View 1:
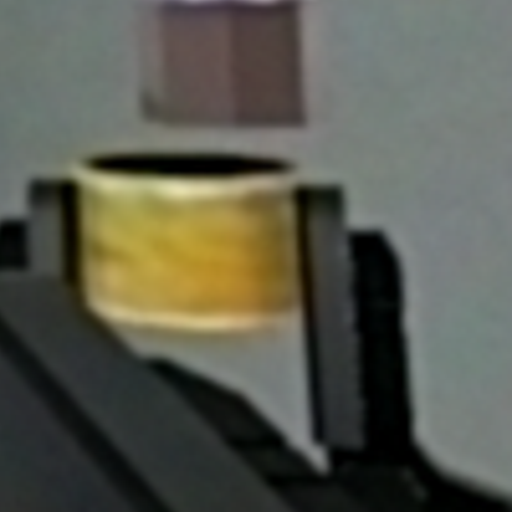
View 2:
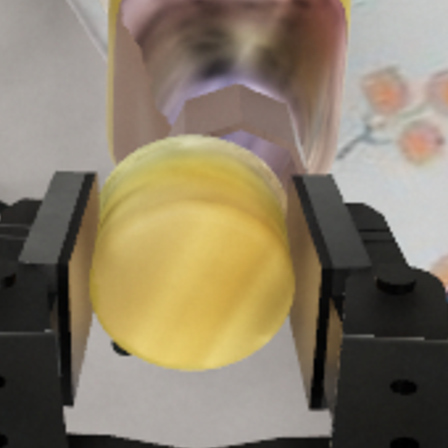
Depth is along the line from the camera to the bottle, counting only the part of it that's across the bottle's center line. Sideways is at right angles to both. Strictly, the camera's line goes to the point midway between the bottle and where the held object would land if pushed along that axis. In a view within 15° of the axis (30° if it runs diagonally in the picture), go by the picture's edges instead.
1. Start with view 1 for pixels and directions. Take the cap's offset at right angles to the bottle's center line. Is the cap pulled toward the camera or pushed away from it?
pushed

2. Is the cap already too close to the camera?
No

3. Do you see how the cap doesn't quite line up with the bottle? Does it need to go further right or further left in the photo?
It needs to go further right.

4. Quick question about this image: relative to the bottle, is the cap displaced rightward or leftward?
It's displaced leftward.

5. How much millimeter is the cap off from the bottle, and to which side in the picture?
7.5 mm to the left
